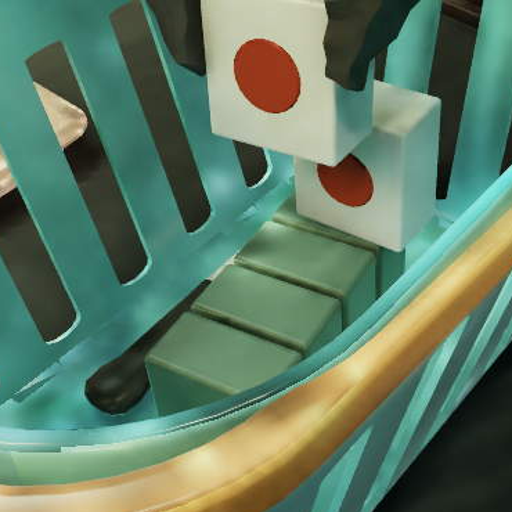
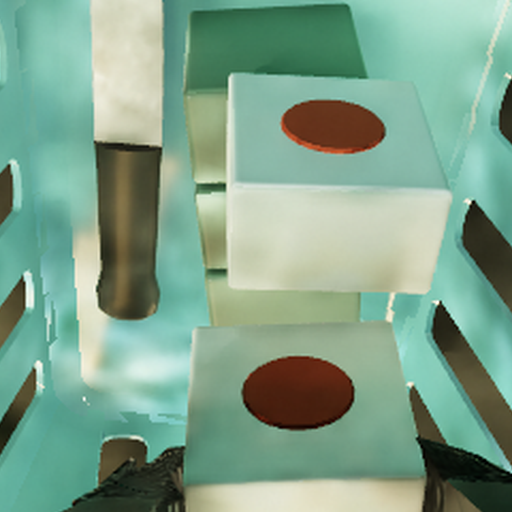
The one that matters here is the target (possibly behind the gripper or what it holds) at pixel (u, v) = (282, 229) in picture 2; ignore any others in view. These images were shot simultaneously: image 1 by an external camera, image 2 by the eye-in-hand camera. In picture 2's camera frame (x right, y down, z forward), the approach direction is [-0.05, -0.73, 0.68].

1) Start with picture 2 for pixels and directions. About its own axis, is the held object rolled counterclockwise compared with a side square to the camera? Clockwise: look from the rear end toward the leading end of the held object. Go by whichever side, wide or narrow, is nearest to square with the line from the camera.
no

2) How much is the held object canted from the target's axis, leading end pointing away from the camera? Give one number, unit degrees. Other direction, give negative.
4

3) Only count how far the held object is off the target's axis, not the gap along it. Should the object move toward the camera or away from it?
toward

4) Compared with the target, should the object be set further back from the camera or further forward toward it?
Further forward
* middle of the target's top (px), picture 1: (303, 254)
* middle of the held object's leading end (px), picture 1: (291, 133)
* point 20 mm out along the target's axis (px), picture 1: (300, 196)
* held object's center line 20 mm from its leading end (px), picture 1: (289, 58)
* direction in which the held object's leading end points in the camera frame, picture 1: [0.03, 0.79, 0.61]
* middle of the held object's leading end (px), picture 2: (292, 366)
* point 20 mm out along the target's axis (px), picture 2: (286, 287)
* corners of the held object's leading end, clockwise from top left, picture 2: (192, 323), (392, 317), (384, 404), (201, 411)
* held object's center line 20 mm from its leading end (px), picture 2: (298, 440)
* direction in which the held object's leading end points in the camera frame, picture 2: [-0.04, -0.68, 0.73]
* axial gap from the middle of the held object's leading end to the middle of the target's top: 40.8 mm
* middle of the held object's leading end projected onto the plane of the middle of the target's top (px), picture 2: (281, 237)
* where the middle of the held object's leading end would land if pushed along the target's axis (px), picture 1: (300, 258)

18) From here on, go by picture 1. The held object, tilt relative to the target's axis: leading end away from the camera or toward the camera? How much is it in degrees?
toward, 4°

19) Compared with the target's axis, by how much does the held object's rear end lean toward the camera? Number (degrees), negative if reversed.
-4
